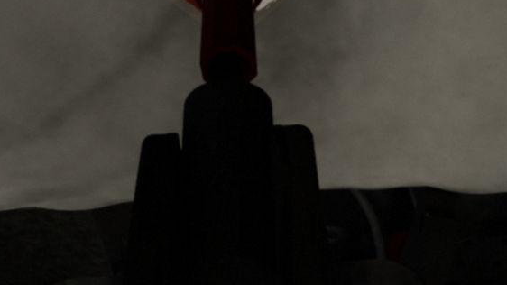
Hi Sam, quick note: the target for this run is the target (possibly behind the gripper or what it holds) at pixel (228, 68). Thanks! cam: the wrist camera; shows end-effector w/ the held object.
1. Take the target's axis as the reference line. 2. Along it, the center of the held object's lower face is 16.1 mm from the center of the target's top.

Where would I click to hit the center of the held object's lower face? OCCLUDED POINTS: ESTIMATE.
(227, 107)

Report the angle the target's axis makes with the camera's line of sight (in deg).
39°

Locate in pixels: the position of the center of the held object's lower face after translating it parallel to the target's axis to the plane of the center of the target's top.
(227, 55)

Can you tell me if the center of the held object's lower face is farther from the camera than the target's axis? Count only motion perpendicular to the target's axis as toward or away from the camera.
no

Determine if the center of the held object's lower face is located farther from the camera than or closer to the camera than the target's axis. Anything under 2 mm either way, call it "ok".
closer

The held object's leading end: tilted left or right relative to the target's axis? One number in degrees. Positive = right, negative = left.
0

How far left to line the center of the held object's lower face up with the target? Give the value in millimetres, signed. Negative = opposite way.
0

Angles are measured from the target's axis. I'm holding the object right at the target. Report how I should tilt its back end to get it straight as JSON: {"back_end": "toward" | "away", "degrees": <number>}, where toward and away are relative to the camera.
{"back_end": "toward", "degrees": 9}

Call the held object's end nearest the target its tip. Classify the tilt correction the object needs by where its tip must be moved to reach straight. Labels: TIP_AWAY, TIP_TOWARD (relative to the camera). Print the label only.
TIP_AWAY
